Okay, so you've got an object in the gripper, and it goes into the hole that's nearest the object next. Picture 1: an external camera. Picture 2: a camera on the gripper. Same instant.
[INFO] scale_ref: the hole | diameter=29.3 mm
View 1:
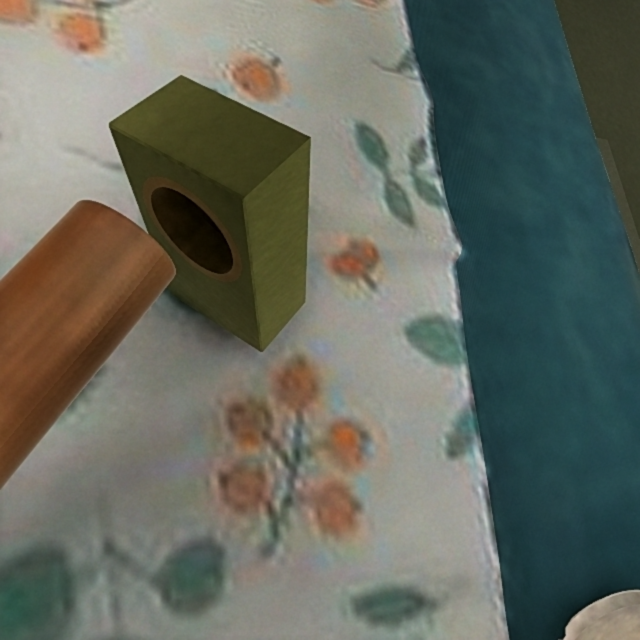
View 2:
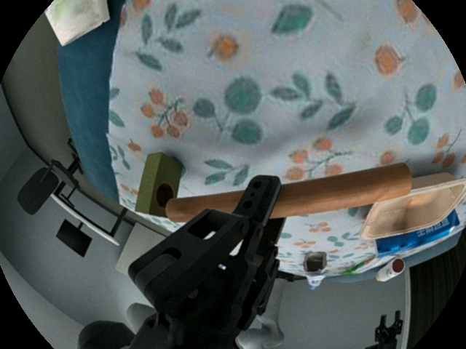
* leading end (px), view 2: (173, 210)
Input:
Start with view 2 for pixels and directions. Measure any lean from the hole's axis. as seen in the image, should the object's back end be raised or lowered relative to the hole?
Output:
it should be lowered.
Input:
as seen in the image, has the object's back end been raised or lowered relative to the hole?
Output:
it's been raised.
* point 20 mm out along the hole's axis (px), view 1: (139, 279)
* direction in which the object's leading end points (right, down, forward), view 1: [0.48, -0.78, 0.40]
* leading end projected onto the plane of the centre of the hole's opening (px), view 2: (161, 209)
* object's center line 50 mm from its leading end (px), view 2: (210, 207)
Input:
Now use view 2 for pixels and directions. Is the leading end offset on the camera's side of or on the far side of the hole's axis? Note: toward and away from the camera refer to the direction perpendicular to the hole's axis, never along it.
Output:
camera's side
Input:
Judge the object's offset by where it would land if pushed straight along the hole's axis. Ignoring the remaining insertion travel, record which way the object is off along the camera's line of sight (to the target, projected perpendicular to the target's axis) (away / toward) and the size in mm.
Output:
Toward, 4.8 mm
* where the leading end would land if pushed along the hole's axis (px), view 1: (186, 192)
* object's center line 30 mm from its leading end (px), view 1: (41, 341)
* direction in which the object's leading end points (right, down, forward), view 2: [-0.89, 0.17, 0.43]
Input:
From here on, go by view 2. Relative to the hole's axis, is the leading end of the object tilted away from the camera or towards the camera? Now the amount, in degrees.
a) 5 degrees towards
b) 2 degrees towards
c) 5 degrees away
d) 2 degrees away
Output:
c
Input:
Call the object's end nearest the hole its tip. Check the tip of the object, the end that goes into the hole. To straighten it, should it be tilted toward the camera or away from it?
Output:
Toward the camera
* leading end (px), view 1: (132, 237)
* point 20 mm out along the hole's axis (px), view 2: (177, 196)
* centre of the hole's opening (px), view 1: (191, 233)
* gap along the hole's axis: 18.5 mm
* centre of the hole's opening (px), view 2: (165, 195)
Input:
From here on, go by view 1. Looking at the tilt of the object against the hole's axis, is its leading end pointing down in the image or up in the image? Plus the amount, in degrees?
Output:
up, 8 degrees
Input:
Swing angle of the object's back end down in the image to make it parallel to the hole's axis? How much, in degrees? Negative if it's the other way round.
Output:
-8
